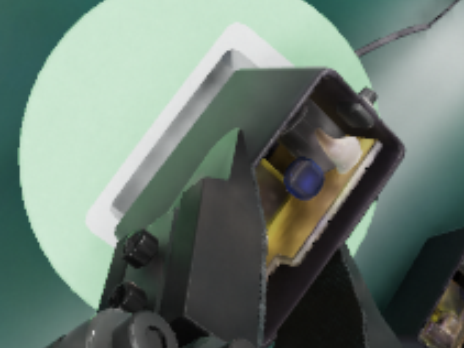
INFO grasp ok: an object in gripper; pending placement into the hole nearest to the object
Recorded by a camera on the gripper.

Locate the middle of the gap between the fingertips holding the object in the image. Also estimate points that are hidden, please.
(273, 174)
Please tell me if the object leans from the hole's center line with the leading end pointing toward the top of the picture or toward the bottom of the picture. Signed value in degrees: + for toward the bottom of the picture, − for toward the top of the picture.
-2.2
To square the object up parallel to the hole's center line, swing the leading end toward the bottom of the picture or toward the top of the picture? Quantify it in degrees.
Down, 2.2°
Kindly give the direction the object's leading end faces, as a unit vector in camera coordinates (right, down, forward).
[-0.40, -0.17, 0.90]
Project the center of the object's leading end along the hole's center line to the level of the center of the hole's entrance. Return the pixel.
(206, 176)
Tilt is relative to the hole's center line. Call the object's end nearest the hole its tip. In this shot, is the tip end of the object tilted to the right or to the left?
It's tilted to the left.
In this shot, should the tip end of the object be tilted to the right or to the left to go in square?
It should be tilted to the right.
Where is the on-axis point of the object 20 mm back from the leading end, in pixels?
(250, 194)
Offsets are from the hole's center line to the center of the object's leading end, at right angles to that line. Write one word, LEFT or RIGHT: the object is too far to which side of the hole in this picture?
LEFT
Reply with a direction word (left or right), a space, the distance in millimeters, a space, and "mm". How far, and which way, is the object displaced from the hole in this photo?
left 1.8 mm
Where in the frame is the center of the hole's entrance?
(212, 160)
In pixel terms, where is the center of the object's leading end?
(214, 180)
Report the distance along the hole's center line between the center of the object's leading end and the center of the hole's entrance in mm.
Hard to tell from nearly end-on: roughly 0 to 18 mm. A side view would help.
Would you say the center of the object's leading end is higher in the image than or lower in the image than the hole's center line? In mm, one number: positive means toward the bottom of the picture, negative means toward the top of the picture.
3.9
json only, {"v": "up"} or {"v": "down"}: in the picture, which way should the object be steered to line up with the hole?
{"v": "up"}
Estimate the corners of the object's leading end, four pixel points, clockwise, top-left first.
(238, 63), (310, 133), (191, 294), (107, 233)
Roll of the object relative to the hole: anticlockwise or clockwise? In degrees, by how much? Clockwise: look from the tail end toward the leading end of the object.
Clockwise, 1.8°
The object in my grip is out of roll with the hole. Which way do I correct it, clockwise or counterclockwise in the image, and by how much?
Counterclockwise, by 1.8°.
